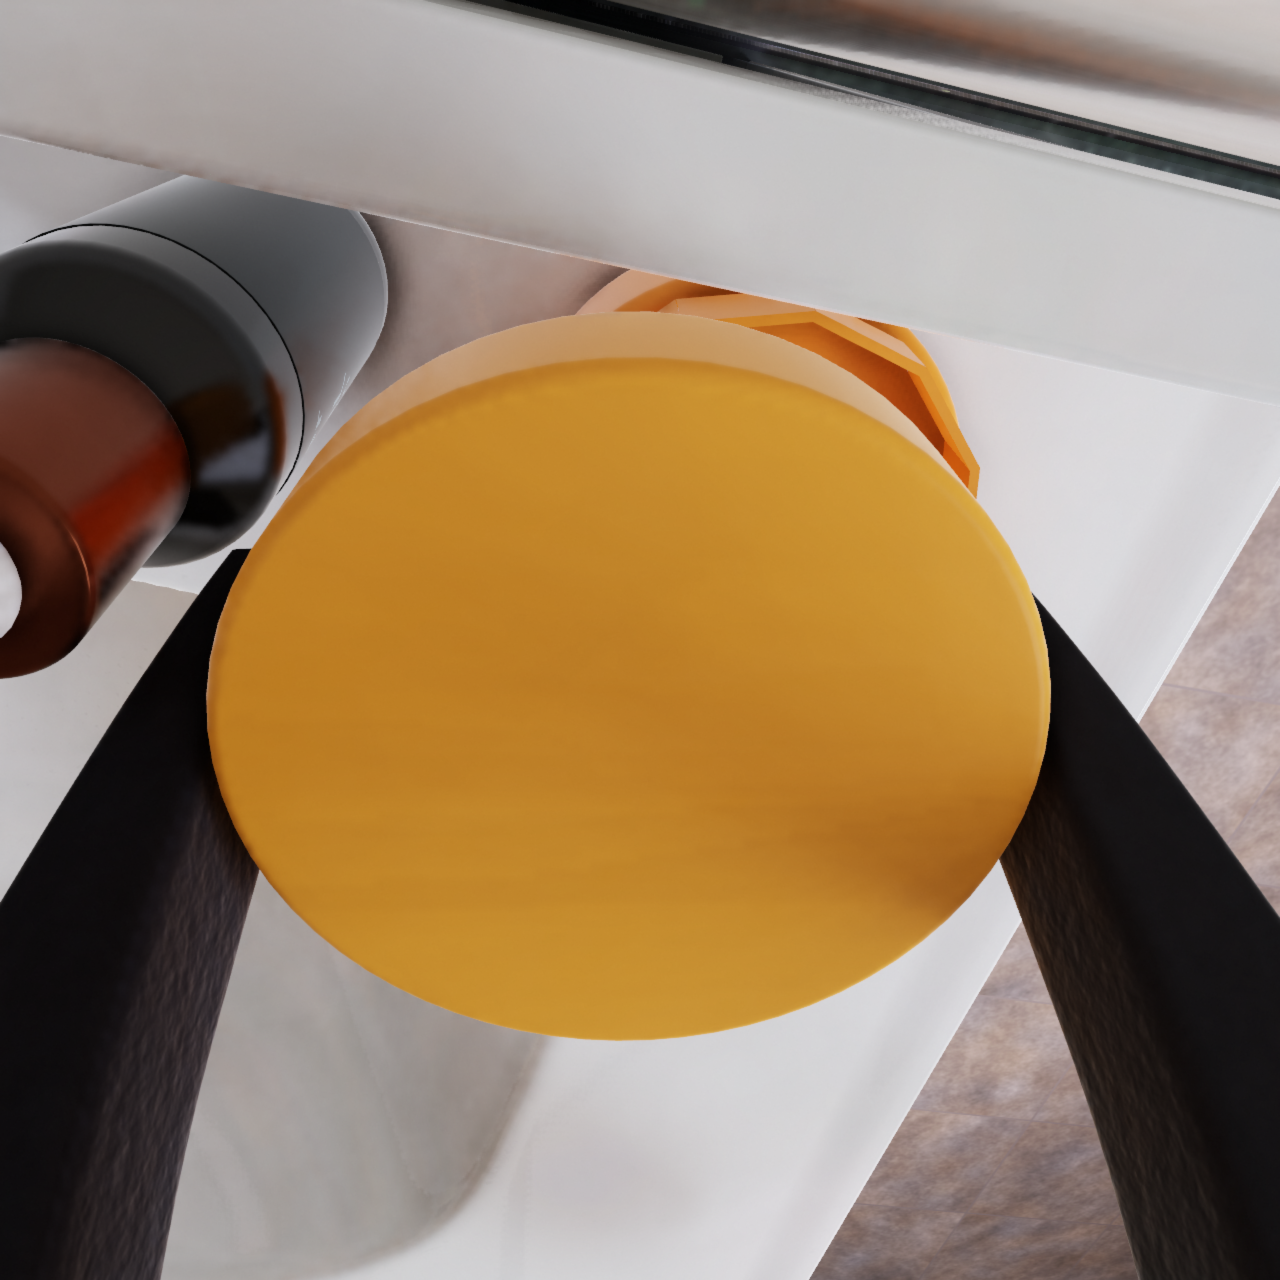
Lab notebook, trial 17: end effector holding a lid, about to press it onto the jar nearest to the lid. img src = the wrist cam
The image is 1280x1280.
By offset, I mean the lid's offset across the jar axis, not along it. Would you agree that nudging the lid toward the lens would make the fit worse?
Yes
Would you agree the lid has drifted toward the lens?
Yes
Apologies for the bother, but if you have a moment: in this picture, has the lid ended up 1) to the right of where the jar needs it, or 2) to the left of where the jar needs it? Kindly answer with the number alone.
2
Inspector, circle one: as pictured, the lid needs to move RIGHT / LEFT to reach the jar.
Right
